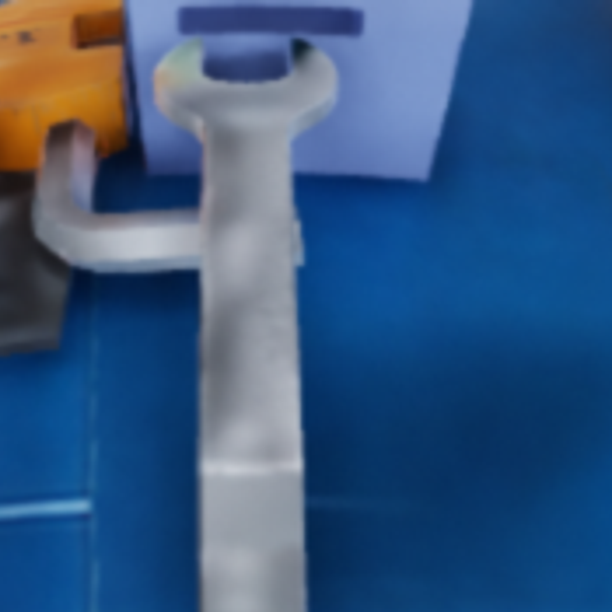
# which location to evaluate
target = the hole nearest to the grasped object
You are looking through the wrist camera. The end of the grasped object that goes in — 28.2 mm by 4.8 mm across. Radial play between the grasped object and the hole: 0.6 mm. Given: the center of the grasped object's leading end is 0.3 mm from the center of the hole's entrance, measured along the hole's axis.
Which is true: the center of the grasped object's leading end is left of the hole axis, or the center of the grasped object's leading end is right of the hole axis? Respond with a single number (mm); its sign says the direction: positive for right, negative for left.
-4.0

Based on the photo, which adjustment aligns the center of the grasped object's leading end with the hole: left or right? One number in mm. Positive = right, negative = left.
4.0

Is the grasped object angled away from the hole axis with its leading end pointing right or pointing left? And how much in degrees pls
1 deg right

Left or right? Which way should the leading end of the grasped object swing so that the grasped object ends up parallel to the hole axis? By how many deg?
1 deg left

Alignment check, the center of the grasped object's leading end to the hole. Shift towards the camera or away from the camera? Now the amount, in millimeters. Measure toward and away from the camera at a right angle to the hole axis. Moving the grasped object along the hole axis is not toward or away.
5.0 mm towards

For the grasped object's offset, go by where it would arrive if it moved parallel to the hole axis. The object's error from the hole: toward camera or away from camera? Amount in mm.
Away from camera, 5.0 mm.

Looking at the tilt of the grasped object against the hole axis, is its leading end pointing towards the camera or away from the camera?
Towards
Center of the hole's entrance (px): (270, 19)
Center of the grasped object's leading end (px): (246, 44)
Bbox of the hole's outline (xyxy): [175, 7, 365, 37]
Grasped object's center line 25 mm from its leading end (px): (246, 128)
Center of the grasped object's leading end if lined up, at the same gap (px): (270, 20)
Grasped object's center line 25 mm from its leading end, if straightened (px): (247, 116)
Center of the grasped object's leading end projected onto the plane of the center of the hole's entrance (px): (246, 43)
